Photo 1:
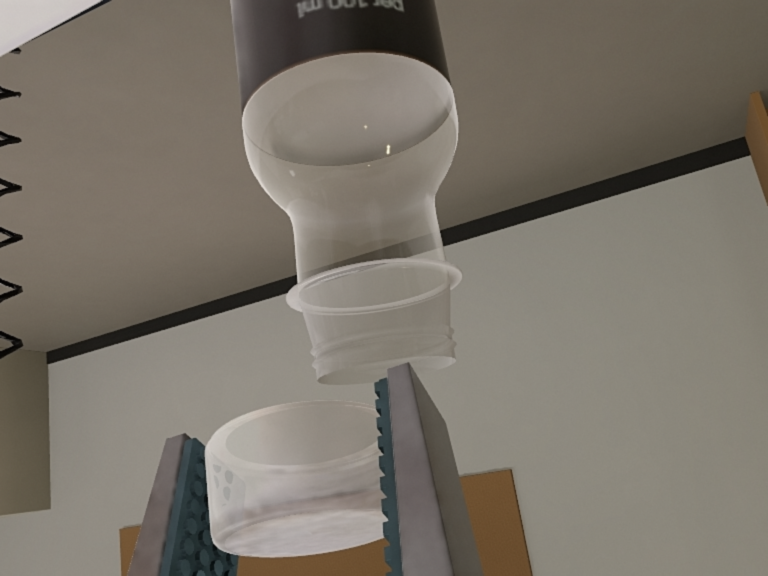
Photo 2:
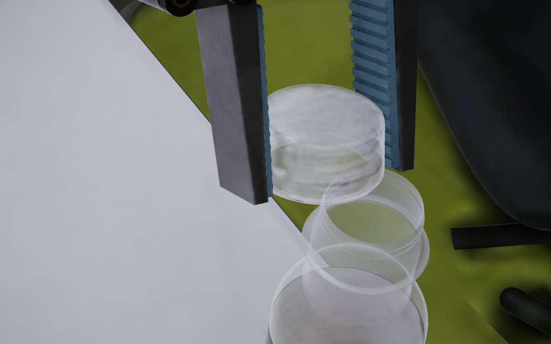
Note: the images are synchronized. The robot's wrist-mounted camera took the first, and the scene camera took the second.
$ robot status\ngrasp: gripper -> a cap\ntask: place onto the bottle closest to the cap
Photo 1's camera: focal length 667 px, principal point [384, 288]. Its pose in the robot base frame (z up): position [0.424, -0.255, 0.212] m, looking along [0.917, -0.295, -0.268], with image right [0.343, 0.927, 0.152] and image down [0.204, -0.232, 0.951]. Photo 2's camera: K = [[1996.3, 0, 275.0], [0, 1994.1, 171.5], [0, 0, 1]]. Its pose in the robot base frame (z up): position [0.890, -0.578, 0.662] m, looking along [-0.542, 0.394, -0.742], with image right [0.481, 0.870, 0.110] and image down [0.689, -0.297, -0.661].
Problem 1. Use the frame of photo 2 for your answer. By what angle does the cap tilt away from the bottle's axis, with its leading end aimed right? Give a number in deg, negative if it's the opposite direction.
6
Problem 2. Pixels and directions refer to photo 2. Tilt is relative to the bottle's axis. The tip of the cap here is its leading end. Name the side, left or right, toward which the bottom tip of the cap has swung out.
right
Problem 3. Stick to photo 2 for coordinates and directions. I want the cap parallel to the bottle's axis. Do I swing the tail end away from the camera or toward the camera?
Toward
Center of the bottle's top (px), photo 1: [385, 358]
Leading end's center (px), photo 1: [306, 438]
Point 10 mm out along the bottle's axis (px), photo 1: [391, 401]
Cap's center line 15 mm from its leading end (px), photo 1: [311, 508]
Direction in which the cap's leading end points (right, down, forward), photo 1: [-0.14, -0.83, 0.53]
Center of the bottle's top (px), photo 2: [372, 210]
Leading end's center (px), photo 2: [316, 169]
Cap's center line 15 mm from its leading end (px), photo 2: [319, 128]
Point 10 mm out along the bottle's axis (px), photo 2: [377, 190]
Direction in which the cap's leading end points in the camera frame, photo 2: [-0.06, 0.85, 0.53]
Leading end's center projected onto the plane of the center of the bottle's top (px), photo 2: [310, 201]
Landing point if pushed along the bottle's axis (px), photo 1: [297, 367]
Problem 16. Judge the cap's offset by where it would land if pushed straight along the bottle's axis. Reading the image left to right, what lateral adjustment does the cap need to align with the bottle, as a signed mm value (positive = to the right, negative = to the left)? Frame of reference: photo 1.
+20 mm
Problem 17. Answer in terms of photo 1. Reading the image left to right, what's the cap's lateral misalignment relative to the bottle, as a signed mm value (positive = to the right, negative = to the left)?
-20 mm
